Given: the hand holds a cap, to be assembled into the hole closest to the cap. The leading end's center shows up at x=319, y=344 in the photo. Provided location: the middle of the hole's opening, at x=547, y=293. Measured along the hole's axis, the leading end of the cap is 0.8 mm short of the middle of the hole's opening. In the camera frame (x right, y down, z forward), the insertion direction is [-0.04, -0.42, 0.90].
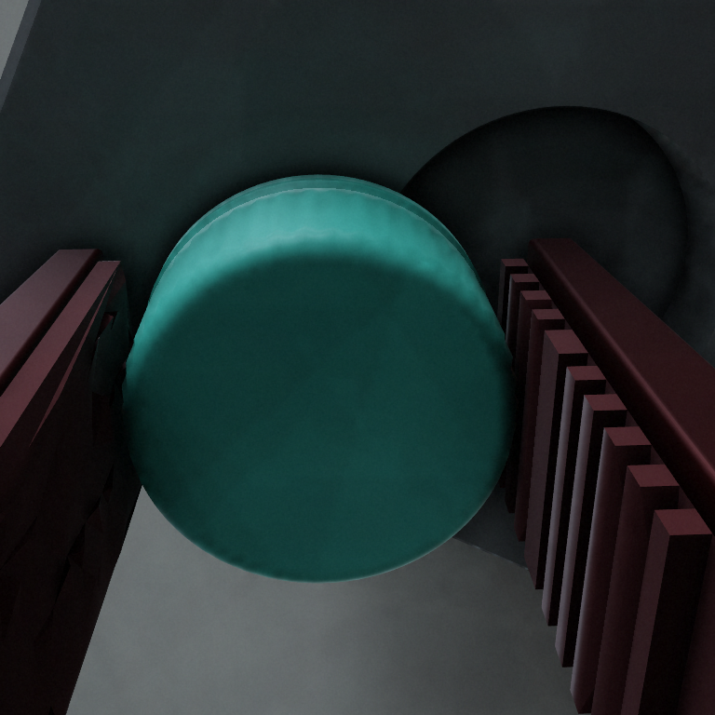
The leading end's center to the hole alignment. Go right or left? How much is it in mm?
Right, 22.5 mm
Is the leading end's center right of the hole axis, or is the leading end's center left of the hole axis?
Left
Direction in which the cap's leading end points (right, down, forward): [-0.05, -0.41, 0.91]
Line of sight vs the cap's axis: 23 degrees
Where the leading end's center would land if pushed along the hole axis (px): x=319, y=341
